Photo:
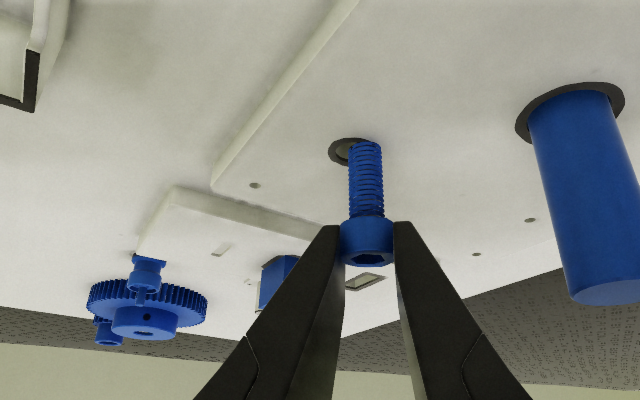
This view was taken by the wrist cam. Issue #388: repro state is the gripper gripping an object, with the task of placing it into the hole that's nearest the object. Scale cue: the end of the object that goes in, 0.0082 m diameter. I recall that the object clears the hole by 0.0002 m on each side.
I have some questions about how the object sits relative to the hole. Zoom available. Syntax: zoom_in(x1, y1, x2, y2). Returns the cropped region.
zoom_in(300, 90, 460, 250)
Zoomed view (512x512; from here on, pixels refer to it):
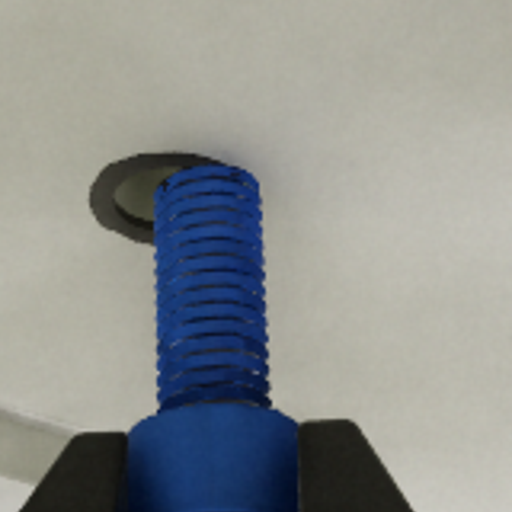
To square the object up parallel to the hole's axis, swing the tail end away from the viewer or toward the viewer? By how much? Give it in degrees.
4 degrees toward
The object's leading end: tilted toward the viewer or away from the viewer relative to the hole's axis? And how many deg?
4 degrees toward
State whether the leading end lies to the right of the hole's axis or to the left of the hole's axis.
Right
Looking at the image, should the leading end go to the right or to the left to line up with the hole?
Left
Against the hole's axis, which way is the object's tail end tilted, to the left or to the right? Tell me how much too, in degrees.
0 degrees
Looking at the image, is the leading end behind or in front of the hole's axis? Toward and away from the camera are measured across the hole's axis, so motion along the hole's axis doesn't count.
In front
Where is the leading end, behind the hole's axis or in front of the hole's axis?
In front
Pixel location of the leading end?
(206, 191)
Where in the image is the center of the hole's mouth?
(168, 200)
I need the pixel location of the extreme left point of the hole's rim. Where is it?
(112, 202)
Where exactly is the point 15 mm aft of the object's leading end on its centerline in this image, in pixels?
(212, 368)
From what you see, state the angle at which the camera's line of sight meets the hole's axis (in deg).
55
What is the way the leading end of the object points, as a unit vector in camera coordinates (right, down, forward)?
[0.01, -0.91, 0.42]
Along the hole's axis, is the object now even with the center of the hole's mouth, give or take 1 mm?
Yes
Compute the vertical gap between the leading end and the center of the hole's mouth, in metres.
0.0007
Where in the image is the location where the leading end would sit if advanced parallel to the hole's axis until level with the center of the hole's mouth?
(206, 184)
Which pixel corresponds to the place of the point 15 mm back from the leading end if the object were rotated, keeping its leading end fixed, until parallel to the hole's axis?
(211, 361)
